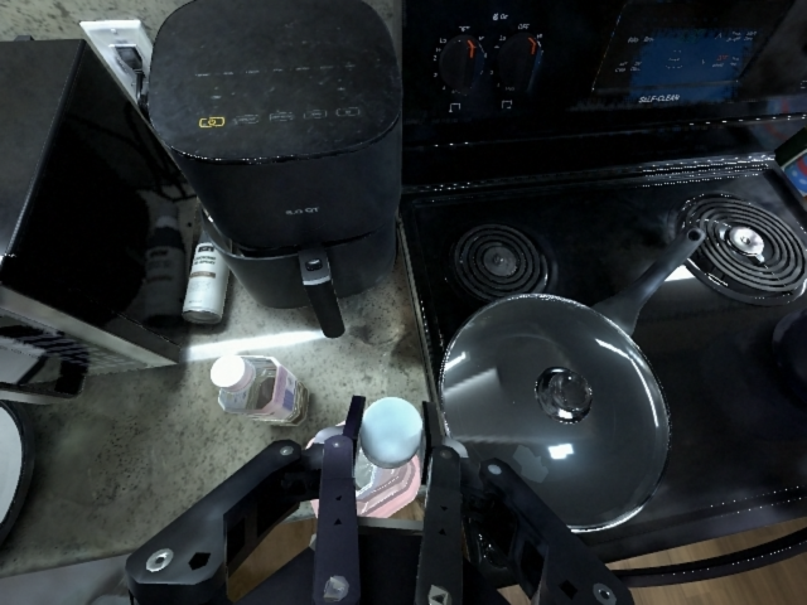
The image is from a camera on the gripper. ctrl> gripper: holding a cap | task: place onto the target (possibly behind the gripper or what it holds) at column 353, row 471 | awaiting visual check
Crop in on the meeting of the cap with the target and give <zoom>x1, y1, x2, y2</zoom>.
<zoom>290, 350, 460, 520</zoom>
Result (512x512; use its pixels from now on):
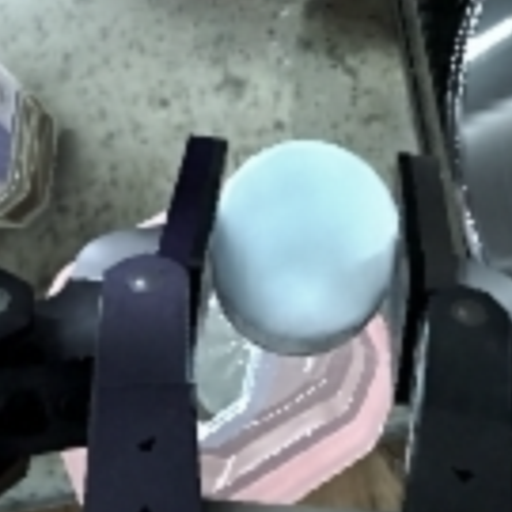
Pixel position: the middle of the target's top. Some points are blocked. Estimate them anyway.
[191, 363]
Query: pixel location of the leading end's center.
[301, 257]
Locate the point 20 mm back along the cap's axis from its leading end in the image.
[306, 240]
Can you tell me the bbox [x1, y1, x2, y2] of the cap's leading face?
[210, 166, 391, 356]
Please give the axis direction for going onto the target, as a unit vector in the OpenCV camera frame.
[-0.05, 0.41, 0.91]
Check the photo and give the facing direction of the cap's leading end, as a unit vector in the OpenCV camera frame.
[-0.07, 0.48, 0.88]
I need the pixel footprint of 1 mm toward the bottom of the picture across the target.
5.7
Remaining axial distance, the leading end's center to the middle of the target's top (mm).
Hard to tell when looking along the axis: about 22 to 45 mm. A side view would settle it.
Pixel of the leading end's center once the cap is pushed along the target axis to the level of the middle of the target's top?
[299, 266]
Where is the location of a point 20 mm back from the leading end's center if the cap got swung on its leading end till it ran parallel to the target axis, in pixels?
[303, 250]
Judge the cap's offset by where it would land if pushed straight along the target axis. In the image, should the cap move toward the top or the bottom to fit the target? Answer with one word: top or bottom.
bottom
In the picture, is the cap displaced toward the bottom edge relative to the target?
No
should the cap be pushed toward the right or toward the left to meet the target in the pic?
toward the left
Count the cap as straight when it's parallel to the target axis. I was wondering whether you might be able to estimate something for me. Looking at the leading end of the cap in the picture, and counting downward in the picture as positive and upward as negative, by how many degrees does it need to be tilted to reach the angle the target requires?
-4°
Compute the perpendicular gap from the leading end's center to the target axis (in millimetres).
27 mm
